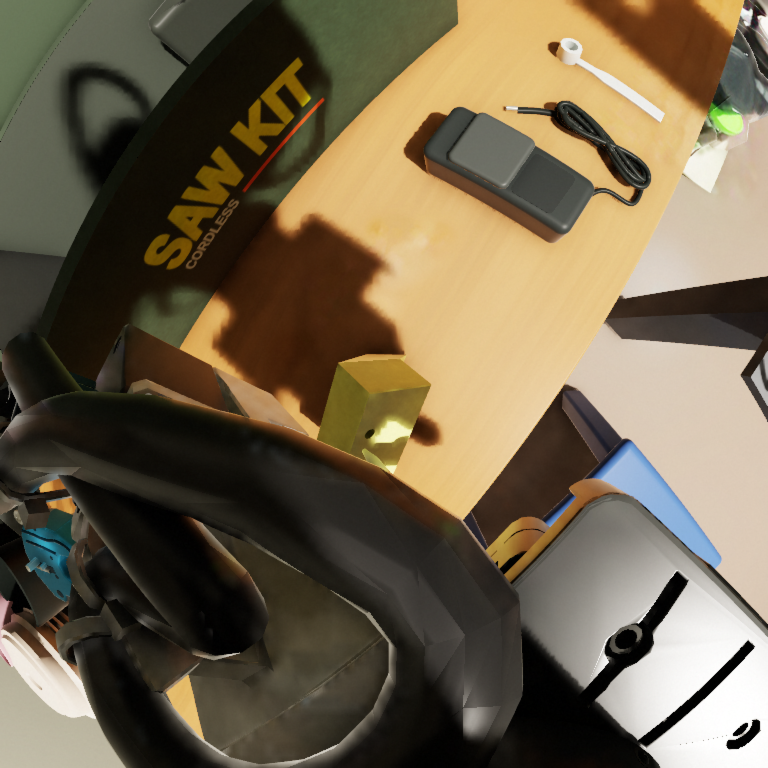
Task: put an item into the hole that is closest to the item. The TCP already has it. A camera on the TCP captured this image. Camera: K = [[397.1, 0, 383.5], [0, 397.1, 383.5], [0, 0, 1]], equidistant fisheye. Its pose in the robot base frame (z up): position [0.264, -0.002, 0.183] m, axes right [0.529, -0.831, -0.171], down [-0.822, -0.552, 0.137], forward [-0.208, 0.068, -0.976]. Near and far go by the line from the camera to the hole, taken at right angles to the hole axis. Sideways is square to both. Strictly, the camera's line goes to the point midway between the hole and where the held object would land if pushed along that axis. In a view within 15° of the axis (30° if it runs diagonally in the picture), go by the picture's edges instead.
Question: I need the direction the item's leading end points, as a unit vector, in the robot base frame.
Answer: [0.01, 0.82, -0.57]

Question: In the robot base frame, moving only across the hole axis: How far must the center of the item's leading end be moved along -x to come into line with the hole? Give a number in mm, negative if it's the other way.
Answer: -7.3

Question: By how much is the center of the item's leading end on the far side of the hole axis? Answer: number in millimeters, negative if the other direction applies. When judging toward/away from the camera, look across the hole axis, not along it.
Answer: 2.3

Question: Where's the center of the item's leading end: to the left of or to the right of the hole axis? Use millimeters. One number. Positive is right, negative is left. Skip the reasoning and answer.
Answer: -6.9

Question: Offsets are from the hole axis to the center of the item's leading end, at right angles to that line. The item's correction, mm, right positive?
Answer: 6.9 mm

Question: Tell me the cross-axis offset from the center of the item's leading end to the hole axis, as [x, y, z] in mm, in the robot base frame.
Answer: [7.3, -0.4, -0.6]

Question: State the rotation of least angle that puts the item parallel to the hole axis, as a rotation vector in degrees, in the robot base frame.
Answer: [1, 0, 1]

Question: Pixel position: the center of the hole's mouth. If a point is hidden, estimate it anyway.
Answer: (369,434)

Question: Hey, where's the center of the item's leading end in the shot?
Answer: (363,450)

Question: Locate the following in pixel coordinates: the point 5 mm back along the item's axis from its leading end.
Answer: (369,457)

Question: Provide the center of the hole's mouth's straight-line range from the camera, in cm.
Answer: 17.9 cm

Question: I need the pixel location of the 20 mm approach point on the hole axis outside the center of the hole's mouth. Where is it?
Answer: (397,462)

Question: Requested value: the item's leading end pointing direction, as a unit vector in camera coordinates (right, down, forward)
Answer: [-0.58, -0.54, 0.61]

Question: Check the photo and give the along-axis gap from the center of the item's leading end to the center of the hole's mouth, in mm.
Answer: 2.7

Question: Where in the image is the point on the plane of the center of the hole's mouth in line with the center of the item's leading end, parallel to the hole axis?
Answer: (360,446)

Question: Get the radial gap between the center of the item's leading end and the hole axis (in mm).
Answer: 7.3
